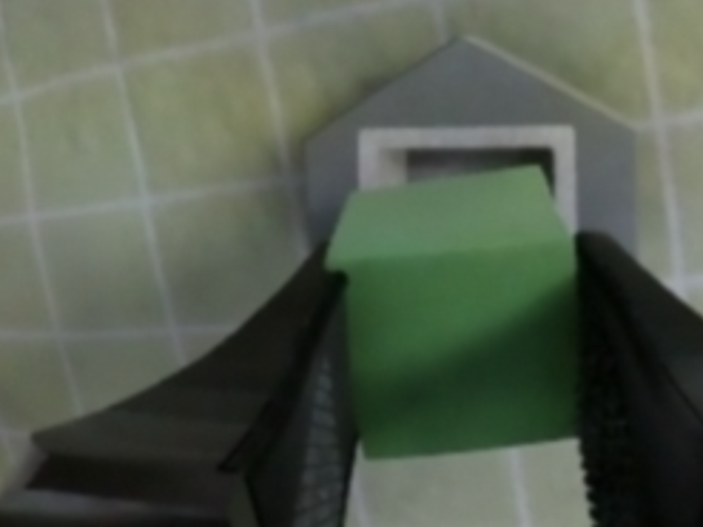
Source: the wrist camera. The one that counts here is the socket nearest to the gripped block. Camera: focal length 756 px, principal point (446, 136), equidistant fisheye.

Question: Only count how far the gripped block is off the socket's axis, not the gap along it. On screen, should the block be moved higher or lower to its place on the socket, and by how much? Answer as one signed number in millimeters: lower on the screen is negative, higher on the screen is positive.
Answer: +2 mm

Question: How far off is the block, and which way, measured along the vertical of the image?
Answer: 2 mm toward the bottom

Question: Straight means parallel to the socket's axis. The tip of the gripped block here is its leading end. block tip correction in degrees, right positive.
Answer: 13.8

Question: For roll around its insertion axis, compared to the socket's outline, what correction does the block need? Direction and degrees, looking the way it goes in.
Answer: Clockwise 4.8°

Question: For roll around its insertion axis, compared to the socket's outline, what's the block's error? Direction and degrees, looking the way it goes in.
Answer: Counterclockwise 4.8°

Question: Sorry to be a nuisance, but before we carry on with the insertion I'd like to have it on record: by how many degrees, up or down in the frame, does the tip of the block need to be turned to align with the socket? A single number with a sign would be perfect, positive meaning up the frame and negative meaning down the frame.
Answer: -7.5°

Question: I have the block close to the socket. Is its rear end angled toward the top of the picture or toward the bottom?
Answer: Bottom

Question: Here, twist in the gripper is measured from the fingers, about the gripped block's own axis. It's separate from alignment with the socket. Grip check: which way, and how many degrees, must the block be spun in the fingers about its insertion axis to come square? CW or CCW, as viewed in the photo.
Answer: CW 6.9°

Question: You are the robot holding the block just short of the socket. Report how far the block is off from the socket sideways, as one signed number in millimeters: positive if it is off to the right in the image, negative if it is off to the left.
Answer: +1 mm

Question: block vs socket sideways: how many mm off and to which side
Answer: 1 mm, right
